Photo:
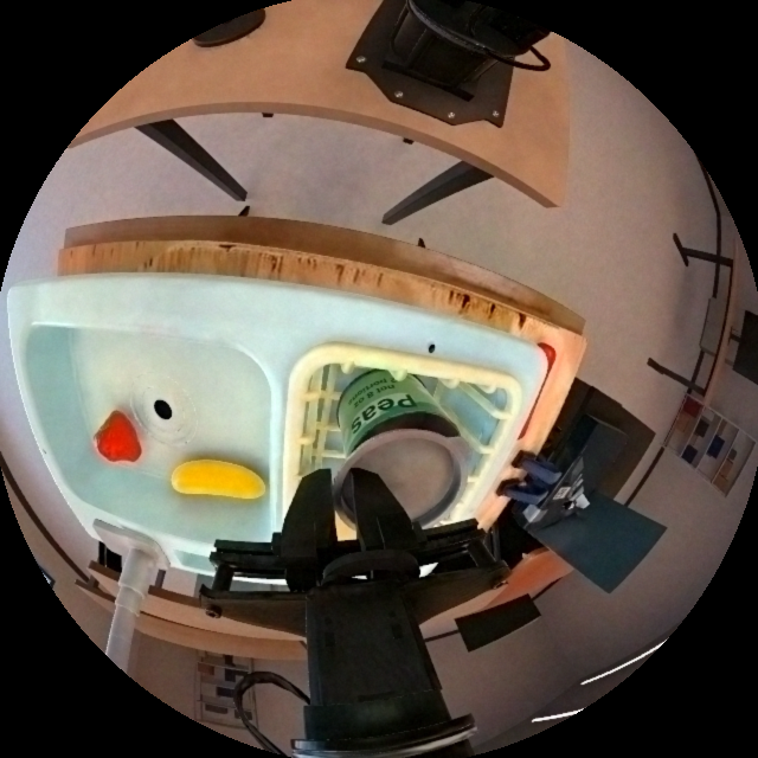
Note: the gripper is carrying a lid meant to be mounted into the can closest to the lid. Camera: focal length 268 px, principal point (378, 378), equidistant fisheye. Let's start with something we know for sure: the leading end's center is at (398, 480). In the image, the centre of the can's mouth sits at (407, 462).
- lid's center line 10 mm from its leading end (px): (403, 492)
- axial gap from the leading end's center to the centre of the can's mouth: 10.4 mm
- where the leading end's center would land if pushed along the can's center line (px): (393, 467)
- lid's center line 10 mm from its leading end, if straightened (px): (404, 495)
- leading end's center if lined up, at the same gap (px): (413, 475)
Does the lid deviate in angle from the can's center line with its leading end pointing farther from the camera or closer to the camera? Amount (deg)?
farther, 9 deg
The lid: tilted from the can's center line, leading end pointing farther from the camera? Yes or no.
yes
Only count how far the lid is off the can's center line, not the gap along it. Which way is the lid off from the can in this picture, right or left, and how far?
Left, 7.9 mm
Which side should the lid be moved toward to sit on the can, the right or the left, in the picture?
right
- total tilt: 9 deg
